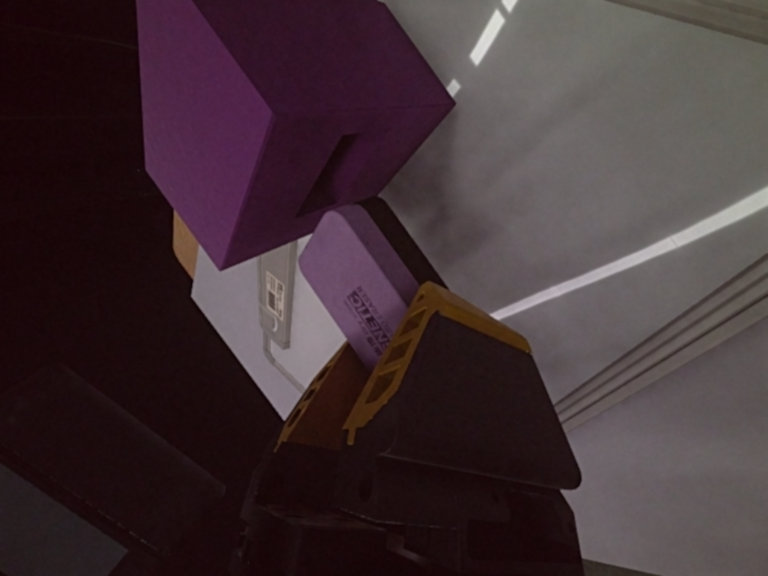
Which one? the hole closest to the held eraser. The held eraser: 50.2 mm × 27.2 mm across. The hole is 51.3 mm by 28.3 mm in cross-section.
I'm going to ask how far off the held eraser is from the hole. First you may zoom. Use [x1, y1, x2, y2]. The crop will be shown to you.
[170, 40, 500, 370]
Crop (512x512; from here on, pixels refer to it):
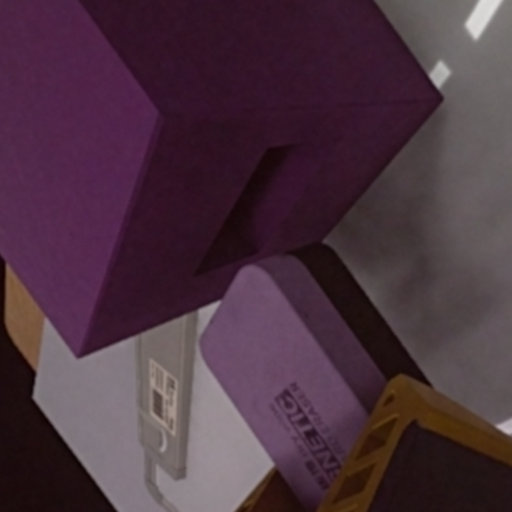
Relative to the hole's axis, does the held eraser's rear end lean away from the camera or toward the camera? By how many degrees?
toward, 4 deg
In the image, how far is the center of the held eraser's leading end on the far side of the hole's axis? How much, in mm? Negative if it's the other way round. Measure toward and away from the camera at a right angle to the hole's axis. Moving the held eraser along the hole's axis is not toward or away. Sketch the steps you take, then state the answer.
Leading end at (250, 289), hole at (261, 212)
Gap along the axis ≈ 12.5 mm
Pushed straight in, it lands at (226, 256)
Its miss has a component of 14.3 px away from the camera
Scale that way ≈ 1.25 px/mm
Offset = 14.3 / 1.25 = 11.4 mm
Final answer: 11.4
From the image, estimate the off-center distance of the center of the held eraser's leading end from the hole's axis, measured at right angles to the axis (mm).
19.5 mm
